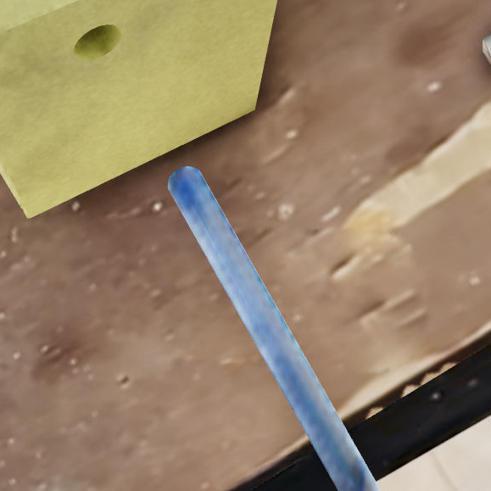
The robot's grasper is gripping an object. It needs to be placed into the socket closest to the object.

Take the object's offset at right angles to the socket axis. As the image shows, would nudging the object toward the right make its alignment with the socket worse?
Yes

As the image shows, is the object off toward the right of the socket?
Yes

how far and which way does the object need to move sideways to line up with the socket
0.8 mm left

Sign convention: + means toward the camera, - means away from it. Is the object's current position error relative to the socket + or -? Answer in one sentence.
The error is -.

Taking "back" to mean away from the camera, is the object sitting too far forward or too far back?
too far back

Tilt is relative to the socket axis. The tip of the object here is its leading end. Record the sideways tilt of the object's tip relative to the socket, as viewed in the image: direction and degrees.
Right, 2°

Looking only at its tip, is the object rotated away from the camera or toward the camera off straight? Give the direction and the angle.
Away from the camera, 3°

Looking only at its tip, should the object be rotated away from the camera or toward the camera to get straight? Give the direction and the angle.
Toward the camera, 3°
